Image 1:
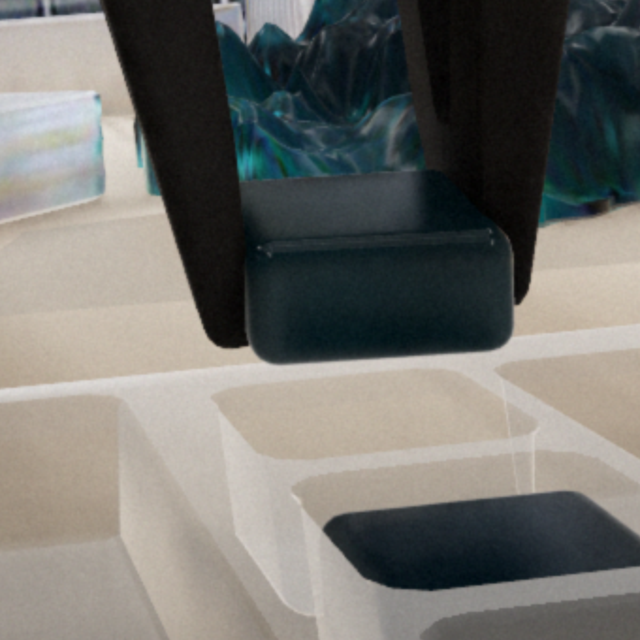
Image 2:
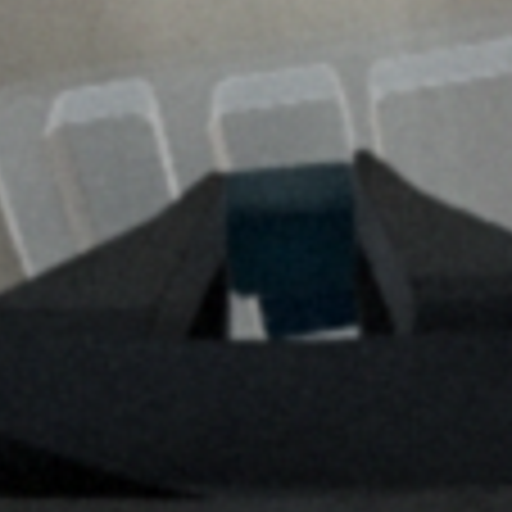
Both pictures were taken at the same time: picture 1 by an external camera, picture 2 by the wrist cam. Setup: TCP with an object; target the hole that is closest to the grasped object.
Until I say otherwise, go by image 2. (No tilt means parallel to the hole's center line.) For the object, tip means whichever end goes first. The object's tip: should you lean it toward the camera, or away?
away
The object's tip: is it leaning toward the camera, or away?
toward
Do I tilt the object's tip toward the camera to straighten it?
No.
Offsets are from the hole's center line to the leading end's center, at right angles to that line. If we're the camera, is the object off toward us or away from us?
away from us
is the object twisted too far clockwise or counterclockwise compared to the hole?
clockwise
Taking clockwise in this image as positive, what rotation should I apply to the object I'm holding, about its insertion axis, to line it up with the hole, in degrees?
-6°
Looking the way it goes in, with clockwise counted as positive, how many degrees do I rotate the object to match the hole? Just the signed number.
-6
